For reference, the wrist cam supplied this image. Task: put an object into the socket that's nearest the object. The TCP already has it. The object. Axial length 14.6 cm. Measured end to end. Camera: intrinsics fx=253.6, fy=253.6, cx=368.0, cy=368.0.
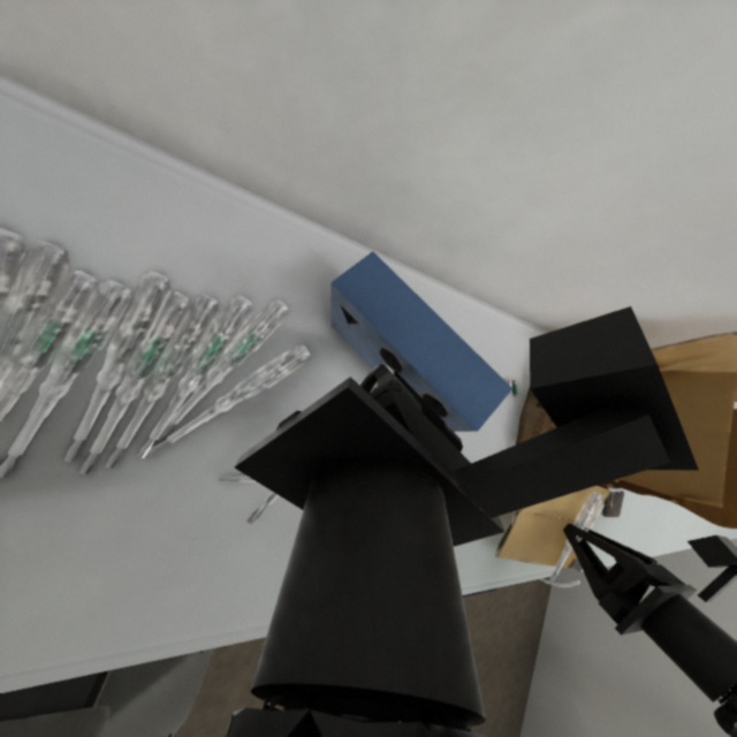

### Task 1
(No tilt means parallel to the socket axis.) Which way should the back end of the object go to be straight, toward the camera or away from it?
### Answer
Toward the camera, by 9°.
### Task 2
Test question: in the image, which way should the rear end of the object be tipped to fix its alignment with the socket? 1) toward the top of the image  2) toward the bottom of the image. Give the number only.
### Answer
1
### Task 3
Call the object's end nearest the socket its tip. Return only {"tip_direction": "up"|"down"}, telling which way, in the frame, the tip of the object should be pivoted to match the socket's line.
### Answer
{"tip_direction": "down"}
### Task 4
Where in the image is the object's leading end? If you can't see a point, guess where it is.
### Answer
(388, 368)
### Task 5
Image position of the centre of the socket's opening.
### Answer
(391, 360)
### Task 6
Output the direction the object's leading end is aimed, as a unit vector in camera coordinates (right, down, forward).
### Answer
[0.67, -0.73, 0.12]
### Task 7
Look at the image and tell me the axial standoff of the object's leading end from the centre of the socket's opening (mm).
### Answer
5.5 mm
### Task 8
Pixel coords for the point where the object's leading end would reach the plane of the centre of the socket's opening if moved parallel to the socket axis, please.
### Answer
(393, 363)
